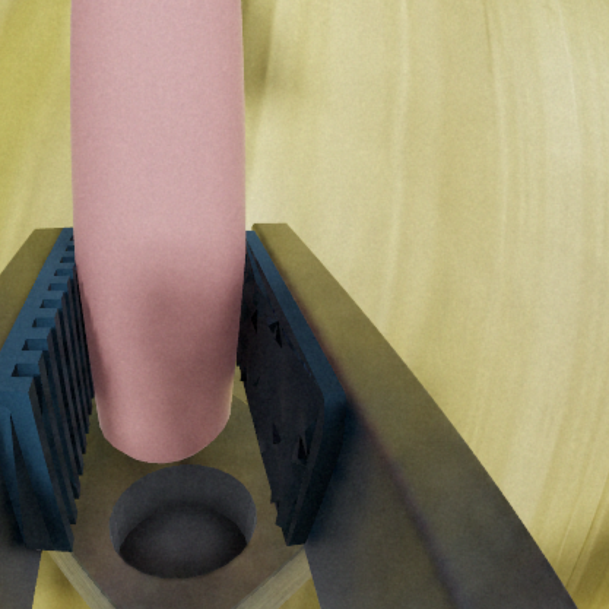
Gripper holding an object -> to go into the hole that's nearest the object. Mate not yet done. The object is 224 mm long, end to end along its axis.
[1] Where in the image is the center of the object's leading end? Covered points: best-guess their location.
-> (165, 423)

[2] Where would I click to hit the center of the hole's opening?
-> (182, 517)

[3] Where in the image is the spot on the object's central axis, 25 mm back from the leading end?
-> (160, 309)

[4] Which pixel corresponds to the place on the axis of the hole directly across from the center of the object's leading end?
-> (182, 487)

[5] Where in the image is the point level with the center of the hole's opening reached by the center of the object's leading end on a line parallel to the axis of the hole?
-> (166, 454)

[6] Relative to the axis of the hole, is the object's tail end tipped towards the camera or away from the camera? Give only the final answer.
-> Towards

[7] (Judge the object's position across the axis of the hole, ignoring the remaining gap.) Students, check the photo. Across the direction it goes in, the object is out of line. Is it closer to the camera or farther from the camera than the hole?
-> Farther

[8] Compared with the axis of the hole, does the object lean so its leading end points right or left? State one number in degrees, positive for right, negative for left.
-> 0

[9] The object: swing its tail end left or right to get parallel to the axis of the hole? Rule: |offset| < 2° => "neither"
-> neither

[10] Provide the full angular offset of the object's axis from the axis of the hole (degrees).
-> 3
